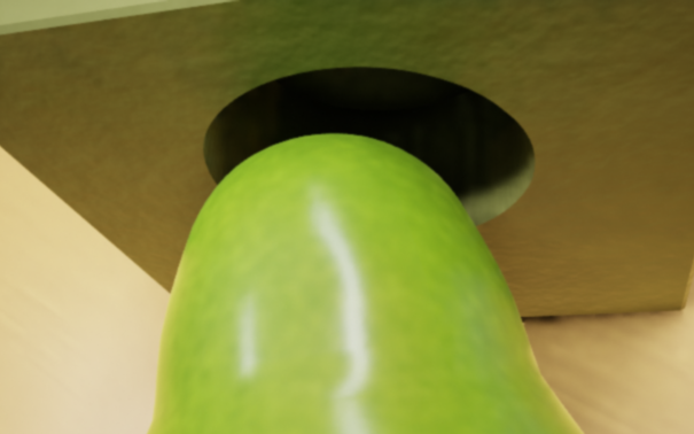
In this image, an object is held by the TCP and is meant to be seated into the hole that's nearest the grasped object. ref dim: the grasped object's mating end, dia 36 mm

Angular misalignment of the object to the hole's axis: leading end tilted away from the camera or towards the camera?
towards
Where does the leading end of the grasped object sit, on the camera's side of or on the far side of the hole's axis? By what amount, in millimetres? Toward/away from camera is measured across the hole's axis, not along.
camera's side, 4.8 mm
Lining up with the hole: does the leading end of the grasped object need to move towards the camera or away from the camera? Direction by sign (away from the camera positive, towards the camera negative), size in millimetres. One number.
4.8
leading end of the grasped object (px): [315, 152]
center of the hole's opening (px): [367, 171]
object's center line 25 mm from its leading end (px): [345, 381]
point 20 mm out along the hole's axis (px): [358, 335]
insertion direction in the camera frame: [0.05, -0.89, 0.45]
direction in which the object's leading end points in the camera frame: [-0.14, -0.94, 0.31]
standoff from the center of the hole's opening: 1.0 mm
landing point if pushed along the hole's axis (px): [315, 144]
